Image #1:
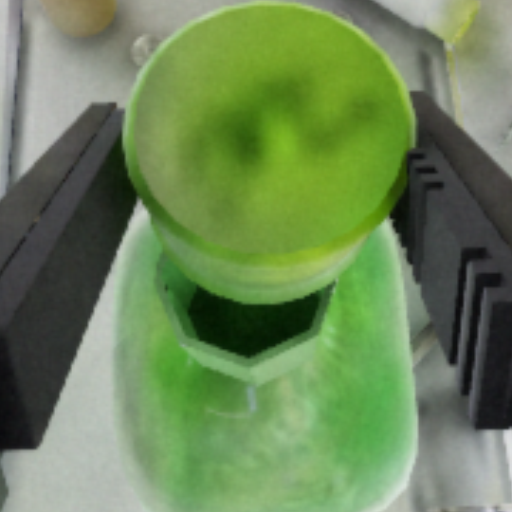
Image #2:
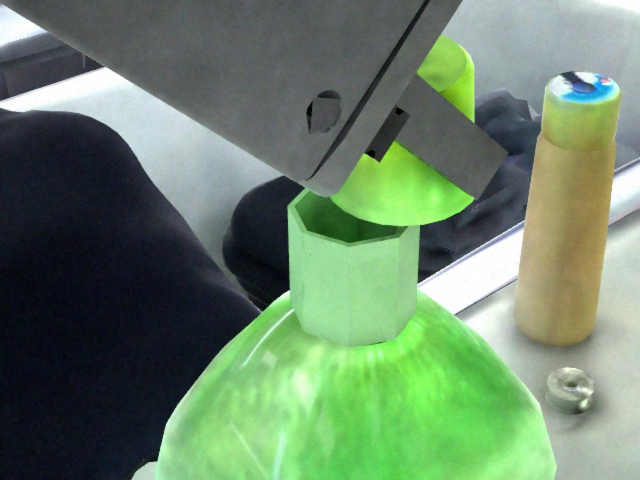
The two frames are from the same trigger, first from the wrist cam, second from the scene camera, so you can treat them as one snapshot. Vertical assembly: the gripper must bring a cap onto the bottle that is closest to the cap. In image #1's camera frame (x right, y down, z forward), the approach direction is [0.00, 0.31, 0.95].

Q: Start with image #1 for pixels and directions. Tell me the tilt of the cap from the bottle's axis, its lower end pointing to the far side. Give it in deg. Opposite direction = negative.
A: +5
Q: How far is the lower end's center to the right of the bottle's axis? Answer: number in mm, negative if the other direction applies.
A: +5
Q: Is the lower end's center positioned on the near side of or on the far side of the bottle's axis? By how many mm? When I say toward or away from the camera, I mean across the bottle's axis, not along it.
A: Far side, 12 mm
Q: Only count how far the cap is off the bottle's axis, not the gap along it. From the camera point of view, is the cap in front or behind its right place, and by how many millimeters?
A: Behind, 12 mm
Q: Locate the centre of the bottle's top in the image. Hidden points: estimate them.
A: [246, 271]
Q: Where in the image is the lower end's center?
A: [262, 191]
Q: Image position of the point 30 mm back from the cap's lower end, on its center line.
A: [255, 119]
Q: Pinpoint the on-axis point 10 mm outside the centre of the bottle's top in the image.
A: [242, 254]
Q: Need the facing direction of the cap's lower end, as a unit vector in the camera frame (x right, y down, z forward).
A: [0.00, 0.23, 0.97]
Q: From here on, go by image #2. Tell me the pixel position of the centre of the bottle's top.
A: [354, 208]
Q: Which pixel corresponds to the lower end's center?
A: [402, 179]
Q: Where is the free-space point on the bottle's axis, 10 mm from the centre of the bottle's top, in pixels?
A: [354, 171]
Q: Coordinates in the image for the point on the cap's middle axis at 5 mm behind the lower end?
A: [402, 162]
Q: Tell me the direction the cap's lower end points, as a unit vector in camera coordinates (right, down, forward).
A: [0.08, 0.78, 0.62]
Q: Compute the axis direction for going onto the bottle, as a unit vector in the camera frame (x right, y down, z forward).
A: [0.01, 0.82, 0.58]
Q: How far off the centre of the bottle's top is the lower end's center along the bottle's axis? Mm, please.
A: 5 mm
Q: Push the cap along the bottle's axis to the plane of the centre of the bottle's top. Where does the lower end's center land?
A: [402, 195]
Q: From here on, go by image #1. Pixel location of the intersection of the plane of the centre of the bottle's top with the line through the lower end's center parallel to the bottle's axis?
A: [263, 201]
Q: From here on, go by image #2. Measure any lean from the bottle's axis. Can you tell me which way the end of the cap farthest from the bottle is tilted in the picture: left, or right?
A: Left
